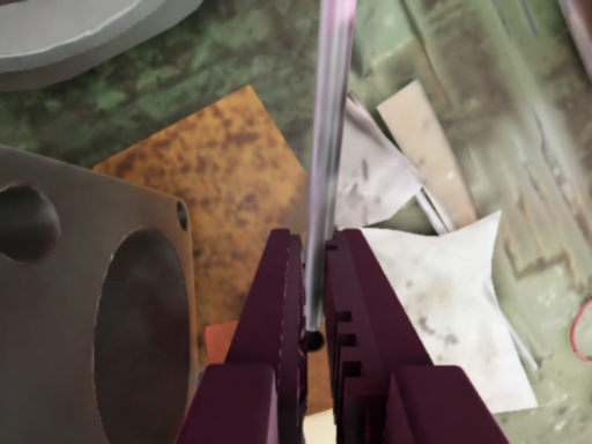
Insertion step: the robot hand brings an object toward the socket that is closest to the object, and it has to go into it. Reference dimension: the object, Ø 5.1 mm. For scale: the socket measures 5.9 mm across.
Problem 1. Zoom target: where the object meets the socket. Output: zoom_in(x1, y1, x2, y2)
zoom_in(210, 210, 380, 380)
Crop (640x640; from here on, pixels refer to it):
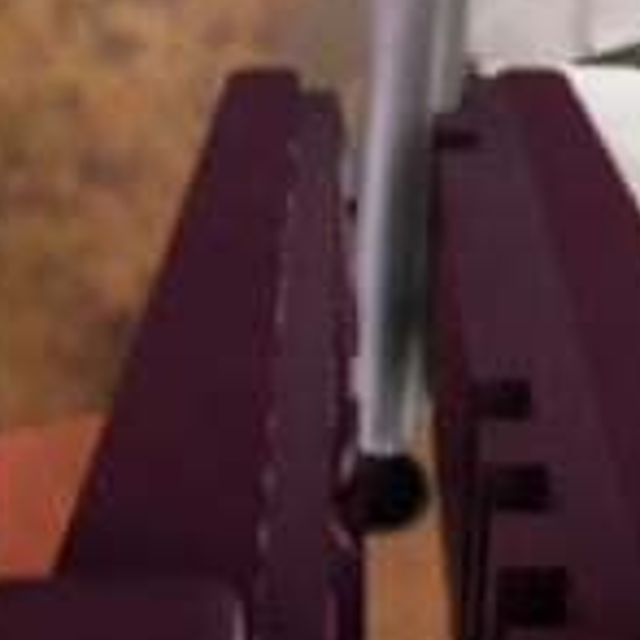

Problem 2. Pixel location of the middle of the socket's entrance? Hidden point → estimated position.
(375, 486)

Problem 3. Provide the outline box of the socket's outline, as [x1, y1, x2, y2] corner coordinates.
[325, 447, 424, 528]

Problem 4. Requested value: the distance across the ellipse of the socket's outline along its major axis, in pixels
99 px

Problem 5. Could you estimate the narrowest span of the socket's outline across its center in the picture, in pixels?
79 px

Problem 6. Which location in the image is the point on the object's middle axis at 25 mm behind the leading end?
(414, 45)

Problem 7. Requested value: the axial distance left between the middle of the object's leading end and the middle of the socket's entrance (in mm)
5 mm

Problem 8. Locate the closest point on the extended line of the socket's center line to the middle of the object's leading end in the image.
(379, 433)

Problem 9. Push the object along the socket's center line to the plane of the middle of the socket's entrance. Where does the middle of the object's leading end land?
(379, 480)

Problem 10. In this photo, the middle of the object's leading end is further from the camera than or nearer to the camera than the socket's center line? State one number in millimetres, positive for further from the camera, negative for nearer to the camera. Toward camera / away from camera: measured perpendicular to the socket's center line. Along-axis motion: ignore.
0

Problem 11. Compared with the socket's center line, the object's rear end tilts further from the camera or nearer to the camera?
further

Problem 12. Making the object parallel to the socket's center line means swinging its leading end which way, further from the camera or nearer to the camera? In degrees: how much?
further, 4°

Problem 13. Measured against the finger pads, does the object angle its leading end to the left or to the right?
left

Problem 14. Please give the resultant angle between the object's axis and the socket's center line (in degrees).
4°
